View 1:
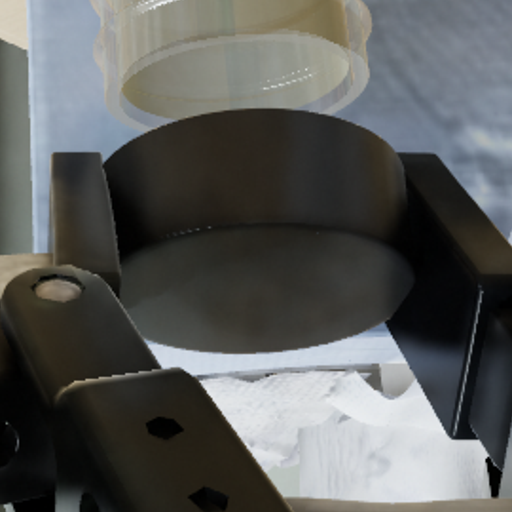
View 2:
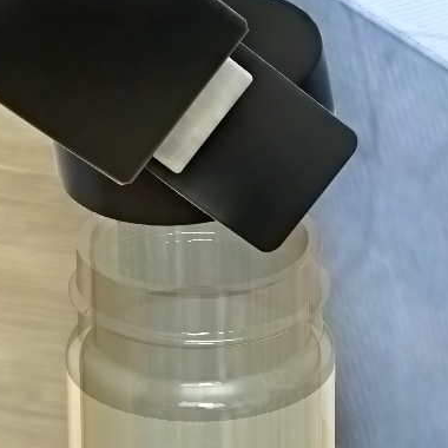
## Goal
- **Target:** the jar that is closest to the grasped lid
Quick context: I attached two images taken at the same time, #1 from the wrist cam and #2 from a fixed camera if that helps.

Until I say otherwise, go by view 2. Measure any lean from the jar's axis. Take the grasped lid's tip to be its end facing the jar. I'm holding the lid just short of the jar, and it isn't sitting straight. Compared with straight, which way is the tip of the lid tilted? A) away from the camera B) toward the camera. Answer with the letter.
A
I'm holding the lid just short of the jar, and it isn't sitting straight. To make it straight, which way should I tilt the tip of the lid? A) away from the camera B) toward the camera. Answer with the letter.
B
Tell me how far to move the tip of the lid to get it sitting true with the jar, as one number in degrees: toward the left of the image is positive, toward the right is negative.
8°
